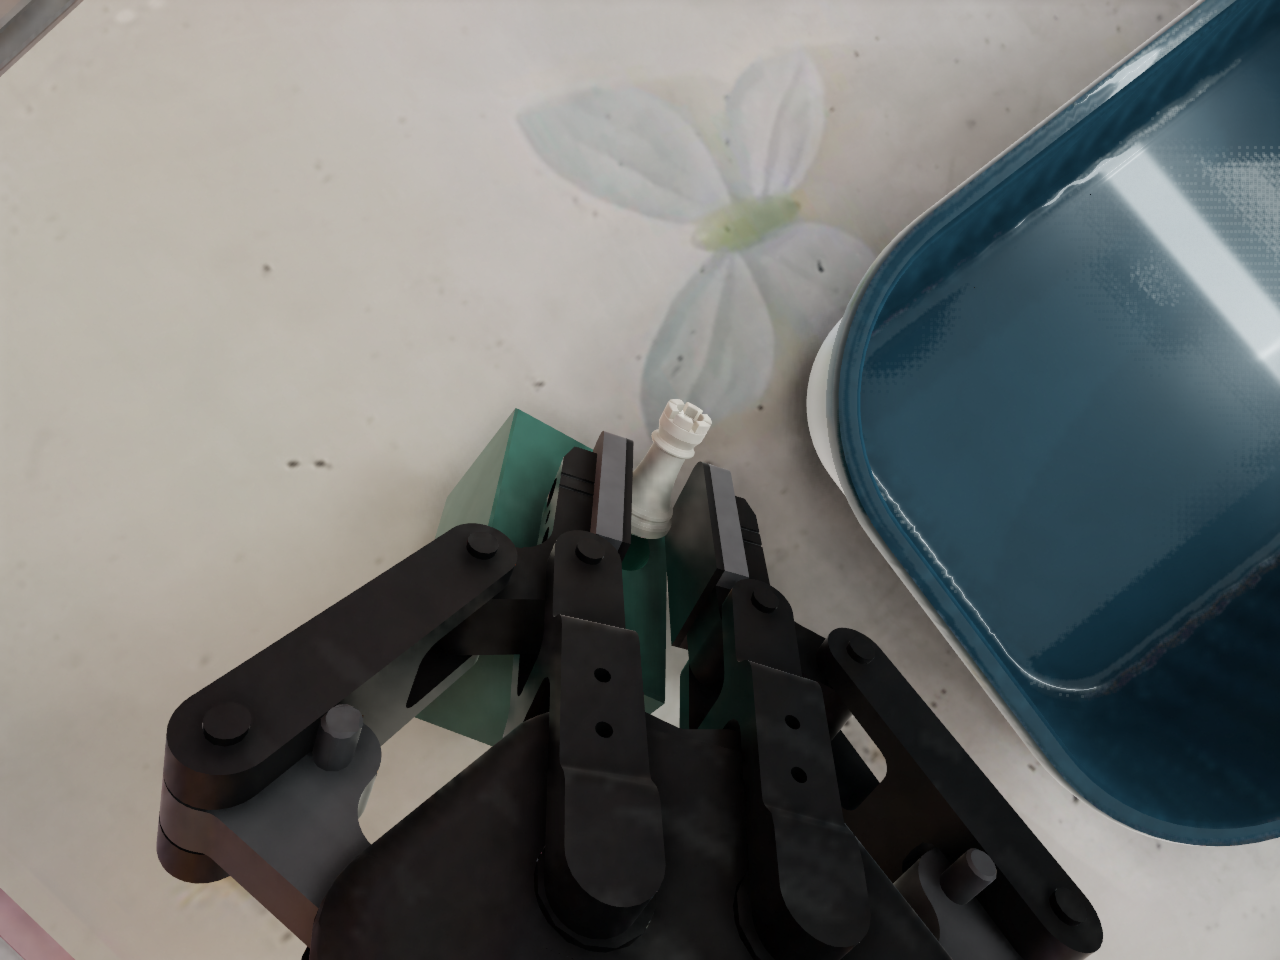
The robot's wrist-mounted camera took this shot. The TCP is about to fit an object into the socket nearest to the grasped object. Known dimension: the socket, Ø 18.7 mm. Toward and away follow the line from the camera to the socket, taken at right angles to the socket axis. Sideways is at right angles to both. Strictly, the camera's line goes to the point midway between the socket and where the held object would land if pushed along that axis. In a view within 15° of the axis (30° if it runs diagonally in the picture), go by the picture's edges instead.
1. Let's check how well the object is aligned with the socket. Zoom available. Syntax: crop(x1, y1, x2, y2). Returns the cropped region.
crop(490, 350, 760, 620)
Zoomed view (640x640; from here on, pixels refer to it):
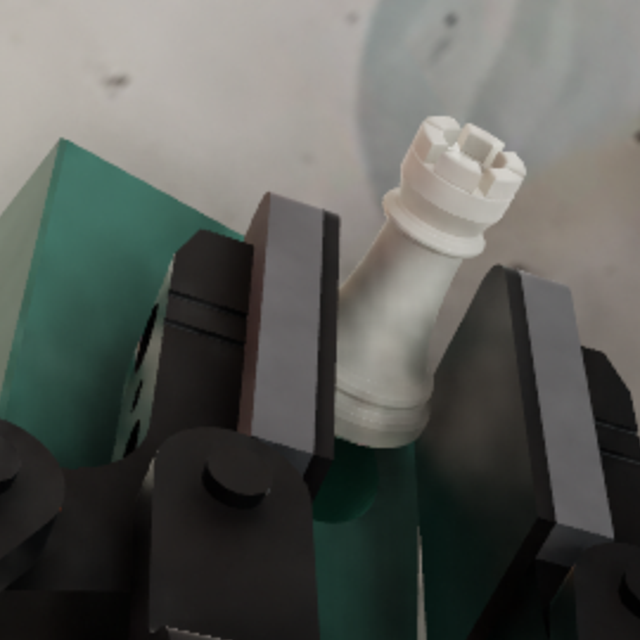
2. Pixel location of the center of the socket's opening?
(299, 440)
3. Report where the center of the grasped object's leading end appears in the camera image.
(339, 394)
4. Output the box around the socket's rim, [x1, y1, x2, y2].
[217, 361, 378, 522]
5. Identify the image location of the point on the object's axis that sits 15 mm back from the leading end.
(408, 270)
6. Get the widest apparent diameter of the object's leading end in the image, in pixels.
179 px
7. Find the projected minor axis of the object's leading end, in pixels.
85 px
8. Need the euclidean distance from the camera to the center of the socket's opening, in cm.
19.5 cm
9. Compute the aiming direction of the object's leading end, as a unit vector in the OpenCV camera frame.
[-0.43, 0.79, 0.44]
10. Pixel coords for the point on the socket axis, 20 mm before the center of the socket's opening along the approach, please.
(422, 318)
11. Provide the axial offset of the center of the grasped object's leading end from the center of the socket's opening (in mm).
5 mm
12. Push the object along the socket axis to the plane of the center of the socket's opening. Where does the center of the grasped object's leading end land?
(308, 426)
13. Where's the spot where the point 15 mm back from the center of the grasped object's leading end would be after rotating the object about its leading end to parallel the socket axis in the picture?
(432, 302)
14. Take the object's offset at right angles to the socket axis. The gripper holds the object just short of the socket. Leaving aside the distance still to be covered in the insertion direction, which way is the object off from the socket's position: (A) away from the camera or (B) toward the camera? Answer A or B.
A
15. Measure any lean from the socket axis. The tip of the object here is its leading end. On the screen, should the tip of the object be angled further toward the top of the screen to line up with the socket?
Yes
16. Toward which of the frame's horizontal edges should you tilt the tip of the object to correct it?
Toward the top edge
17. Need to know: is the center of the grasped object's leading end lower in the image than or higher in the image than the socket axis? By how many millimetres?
0 mm
